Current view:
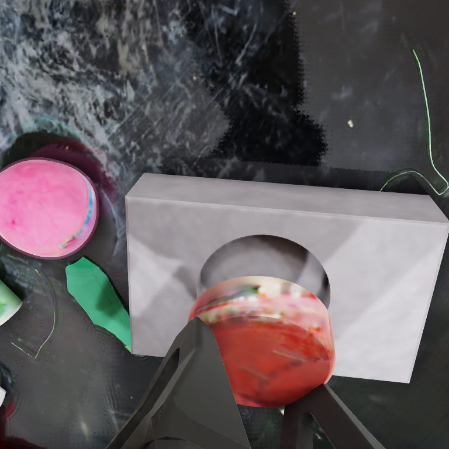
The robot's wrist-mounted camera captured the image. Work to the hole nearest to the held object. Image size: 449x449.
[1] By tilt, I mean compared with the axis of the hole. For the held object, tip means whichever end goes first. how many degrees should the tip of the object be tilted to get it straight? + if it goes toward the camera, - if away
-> -12°
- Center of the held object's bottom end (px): (259, 325)
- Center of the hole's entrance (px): (262, 294)
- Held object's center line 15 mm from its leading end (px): (257, 358)
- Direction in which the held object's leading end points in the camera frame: [0.10, -0.59, 0.80]
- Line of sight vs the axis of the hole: 32°
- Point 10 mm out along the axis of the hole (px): (261, 308)
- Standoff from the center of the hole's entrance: 21 mm
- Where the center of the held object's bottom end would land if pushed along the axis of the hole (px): (261, 294)
